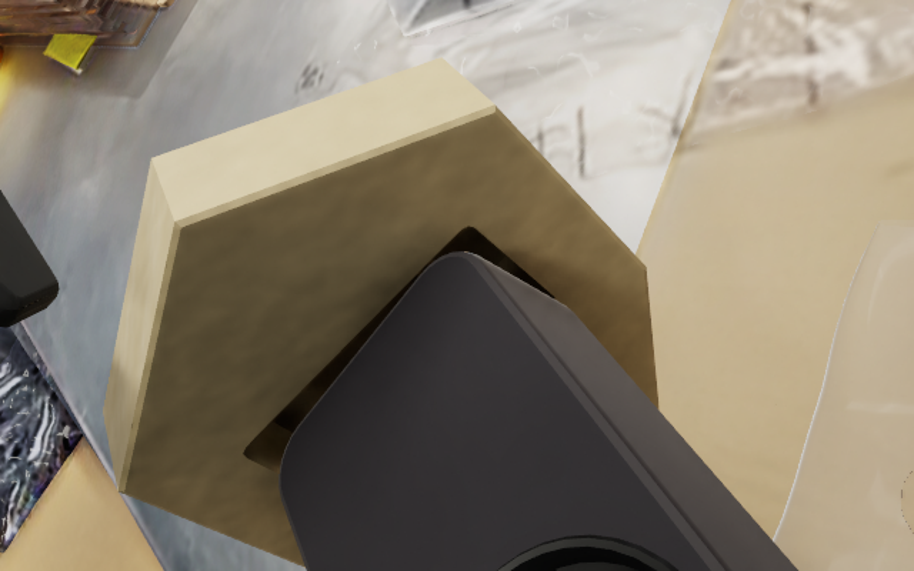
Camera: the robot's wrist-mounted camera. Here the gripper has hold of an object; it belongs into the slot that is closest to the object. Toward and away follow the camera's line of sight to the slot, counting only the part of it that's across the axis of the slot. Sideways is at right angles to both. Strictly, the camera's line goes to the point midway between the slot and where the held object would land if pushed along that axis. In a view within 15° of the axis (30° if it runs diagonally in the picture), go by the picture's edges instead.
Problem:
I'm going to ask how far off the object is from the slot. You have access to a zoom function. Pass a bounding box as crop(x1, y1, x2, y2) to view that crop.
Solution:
crop(100, 31, 640, 571)
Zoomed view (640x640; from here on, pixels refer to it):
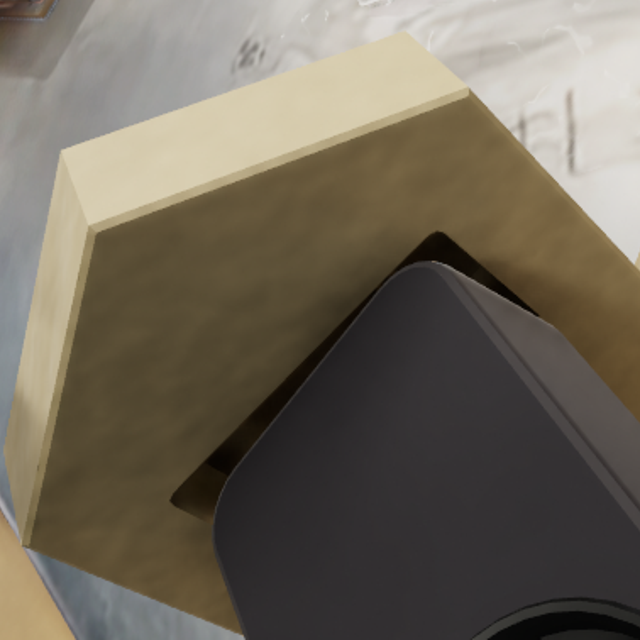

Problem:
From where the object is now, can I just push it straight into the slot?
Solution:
No. Roll the object 7.7° clockwise, as seen from its rear end. Move the object 1 mm left. Then slide it straight in.

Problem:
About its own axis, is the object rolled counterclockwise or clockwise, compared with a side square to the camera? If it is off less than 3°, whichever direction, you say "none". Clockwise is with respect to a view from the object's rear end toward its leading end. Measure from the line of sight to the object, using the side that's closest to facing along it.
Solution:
counterclockwise

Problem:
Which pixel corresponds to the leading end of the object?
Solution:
[362, 401]

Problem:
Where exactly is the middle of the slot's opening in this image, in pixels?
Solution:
[357, 406]

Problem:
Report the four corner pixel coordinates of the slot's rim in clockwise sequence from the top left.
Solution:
[438, 224], [539, 316], [287, 563], [162, 502]

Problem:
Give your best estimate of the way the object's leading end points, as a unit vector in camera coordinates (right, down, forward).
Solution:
[-0.38, -0.53, 0.76]

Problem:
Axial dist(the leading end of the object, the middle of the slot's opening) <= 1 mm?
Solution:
yes

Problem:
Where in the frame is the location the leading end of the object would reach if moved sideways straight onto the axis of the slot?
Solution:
[358, 408]
